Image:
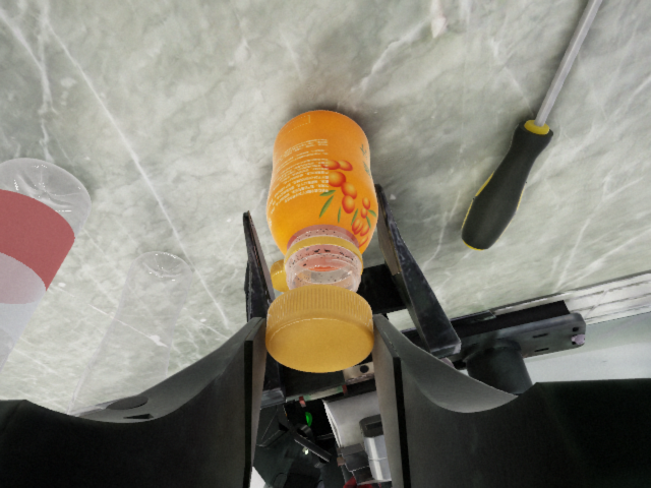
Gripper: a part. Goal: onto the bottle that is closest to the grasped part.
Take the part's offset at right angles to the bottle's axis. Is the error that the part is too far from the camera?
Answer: No
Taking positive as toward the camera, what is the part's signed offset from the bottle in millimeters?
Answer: +23 mm
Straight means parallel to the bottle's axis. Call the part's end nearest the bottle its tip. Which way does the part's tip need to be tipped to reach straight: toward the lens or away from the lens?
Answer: Toward the lens, by 5°.
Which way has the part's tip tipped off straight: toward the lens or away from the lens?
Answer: Away from the lens, by 5°.
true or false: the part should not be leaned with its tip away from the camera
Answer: true
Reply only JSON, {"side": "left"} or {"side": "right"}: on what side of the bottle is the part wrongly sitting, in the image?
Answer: {"side": "left"}
